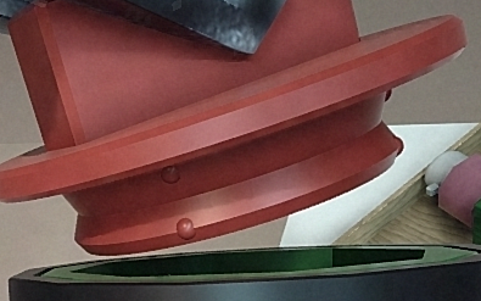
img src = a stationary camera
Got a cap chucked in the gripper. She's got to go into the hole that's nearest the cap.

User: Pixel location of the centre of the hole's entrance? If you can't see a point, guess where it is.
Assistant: [243, 260]

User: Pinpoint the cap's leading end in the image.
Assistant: [230, 203]

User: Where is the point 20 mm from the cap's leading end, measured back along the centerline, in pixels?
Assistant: [189, 49]

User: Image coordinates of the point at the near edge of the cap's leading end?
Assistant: [237, 233]

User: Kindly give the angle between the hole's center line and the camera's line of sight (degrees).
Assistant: 86.4°

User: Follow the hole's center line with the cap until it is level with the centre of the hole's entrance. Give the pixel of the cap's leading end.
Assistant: [232, 261]

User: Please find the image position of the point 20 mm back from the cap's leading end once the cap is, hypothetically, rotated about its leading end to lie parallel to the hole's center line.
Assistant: [226, 43]

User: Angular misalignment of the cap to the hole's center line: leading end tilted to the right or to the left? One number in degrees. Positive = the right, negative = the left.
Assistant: 12.8

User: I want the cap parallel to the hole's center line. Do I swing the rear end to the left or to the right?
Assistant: Right

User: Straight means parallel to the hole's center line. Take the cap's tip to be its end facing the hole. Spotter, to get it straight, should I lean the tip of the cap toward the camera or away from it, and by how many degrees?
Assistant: Toward the camera, 9.6°

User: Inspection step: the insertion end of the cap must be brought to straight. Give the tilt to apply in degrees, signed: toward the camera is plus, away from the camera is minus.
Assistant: 9.6°

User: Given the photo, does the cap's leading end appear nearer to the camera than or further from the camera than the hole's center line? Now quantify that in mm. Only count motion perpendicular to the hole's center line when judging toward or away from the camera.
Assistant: Unclear from this view: somewhere between 11.0 mm nearer and 0.0 mm. A closer look or another angle would help.
